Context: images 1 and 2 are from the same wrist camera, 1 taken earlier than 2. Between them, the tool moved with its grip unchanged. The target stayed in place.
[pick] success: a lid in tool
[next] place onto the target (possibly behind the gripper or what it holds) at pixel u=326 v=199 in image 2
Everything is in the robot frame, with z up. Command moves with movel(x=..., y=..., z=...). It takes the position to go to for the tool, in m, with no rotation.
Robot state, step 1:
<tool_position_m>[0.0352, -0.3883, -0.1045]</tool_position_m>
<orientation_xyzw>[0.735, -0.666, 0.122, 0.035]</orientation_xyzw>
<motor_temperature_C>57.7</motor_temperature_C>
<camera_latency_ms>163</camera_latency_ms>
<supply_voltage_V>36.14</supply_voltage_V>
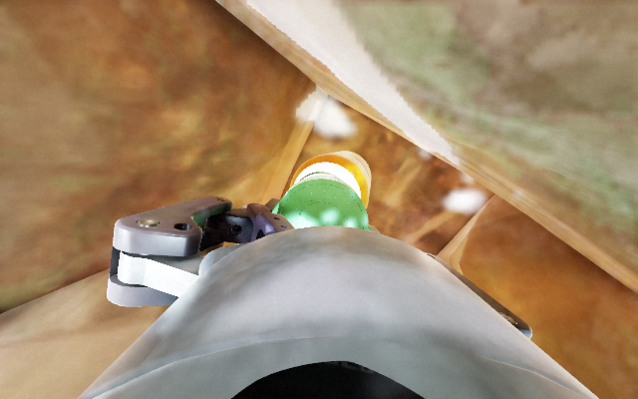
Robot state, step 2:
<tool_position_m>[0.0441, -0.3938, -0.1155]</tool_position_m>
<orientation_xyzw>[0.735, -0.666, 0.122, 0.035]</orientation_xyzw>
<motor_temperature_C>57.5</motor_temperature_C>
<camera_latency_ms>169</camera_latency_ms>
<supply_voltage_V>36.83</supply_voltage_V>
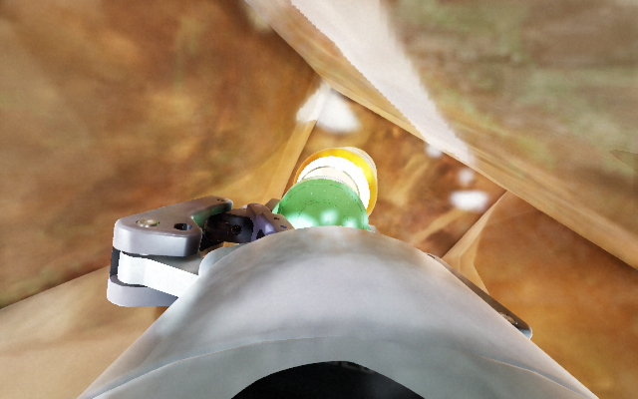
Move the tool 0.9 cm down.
movel(x=0.0441, y=-0.3938, z=-0.1245)
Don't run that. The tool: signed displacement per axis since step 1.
[0.0089, -0.0055, -0.0110]
